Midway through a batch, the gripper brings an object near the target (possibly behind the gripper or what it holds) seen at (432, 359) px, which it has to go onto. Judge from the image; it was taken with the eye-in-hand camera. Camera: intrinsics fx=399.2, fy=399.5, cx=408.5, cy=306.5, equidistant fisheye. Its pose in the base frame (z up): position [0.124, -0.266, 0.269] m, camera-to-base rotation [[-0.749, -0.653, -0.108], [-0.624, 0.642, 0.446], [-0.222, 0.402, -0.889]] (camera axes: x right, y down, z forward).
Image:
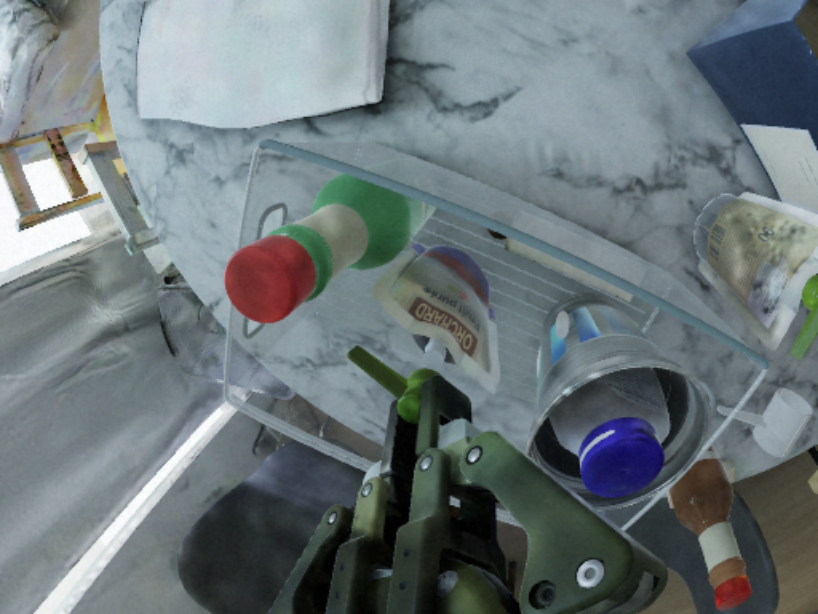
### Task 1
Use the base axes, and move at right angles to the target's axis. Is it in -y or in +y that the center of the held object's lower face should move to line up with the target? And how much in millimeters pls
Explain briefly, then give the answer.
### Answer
Move right ≈ -1.8 mm, along [-0.89, -0.45, 0.00]
Move away from the camera ≈ -3.5 mm, along [-0.45, 0.89, 0.00]
y: -1.8 × -0.45 + -3.5 × 0.89 = -2.3 mm
Answer: -y, 2.3 mm
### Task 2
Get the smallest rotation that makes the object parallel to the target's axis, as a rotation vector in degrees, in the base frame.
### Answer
[0, -9, 0]
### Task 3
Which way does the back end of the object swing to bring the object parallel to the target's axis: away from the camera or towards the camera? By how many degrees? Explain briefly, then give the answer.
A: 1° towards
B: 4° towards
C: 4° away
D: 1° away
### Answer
If it were straight, the object would be seen about 37° from end-on
It's seen about 33° from end-on
Its back end leans 37 - 33 = 4° towards the camera, so its leading end points away from the camera
Answer: C
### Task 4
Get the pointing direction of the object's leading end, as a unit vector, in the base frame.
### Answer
[-0.16, 0.01, -0.99]
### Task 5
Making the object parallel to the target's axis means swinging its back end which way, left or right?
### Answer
right
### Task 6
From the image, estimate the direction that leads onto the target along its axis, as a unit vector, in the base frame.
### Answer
[0.00, 0.00, -1.00]
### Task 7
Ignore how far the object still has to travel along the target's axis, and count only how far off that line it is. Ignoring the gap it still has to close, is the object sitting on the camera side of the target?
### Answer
No
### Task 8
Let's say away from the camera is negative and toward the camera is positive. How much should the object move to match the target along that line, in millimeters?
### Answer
+3.5 mm
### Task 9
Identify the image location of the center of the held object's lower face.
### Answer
(429, 385)
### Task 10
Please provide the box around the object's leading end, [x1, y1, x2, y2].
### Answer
[409, 366, 449, 402]
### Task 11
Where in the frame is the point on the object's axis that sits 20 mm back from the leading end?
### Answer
(413, 409)
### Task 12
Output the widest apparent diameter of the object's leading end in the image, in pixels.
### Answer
41 px
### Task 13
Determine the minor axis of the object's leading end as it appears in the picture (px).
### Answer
34 px
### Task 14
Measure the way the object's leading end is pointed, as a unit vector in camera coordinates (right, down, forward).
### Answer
[0.33, -0.29, 0.90]
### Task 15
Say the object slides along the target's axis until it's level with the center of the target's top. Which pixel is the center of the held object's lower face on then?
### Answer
(434, 367)
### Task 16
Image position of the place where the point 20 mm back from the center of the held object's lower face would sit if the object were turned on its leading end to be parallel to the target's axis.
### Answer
(419, 415)
